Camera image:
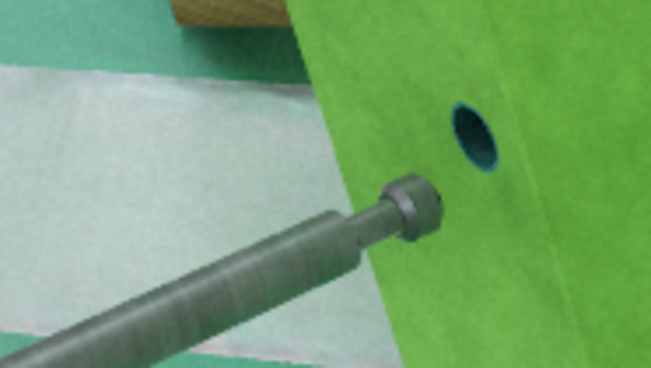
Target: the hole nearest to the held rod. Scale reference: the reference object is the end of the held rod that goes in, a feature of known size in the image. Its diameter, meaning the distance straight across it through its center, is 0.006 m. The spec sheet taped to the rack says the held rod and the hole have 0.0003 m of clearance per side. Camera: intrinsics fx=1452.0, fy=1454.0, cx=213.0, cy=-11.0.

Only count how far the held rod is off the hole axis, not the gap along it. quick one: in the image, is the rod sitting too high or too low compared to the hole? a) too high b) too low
b
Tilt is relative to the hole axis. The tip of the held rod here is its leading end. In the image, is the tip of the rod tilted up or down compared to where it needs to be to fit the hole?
down
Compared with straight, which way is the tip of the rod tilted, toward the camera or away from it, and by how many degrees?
Away from the camera, 5°
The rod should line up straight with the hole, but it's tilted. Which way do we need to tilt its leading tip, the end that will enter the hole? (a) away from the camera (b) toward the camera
b
